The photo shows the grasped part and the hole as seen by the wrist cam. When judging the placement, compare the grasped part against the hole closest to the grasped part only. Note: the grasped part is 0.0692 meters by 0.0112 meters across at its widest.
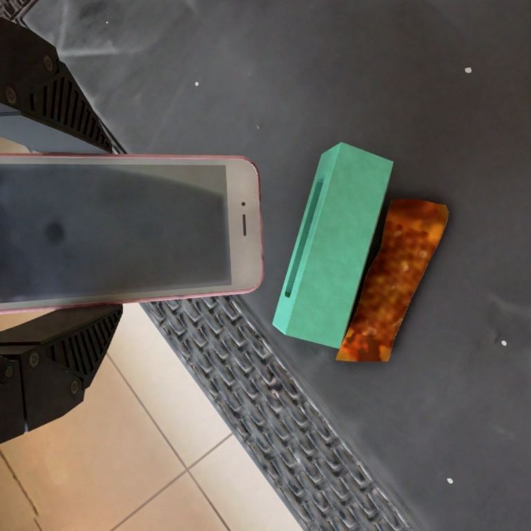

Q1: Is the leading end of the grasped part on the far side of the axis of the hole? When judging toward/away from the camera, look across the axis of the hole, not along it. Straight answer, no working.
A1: No
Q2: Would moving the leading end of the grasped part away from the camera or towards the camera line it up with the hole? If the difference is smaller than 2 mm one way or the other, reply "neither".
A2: Away
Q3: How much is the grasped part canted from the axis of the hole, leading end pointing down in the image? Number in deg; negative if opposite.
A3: -19
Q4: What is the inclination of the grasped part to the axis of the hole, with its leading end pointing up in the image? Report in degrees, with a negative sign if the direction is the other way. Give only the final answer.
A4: 19
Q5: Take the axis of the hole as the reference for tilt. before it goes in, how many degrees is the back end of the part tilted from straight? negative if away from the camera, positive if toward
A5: +7°
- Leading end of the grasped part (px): [260, 224]
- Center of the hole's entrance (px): [304, 236]
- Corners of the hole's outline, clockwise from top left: [318, 176], [326, 173], [289, 298], [283, 295]
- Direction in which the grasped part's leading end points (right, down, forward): [0.96, -0.06, 0.29]
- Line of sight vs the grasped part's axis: 74 degrees
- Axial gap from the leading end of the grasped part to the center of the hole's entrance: 26.4 mm
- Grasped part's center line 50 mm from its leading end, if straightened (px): [165, 194]
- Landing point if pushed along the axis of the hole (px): [307, 239]
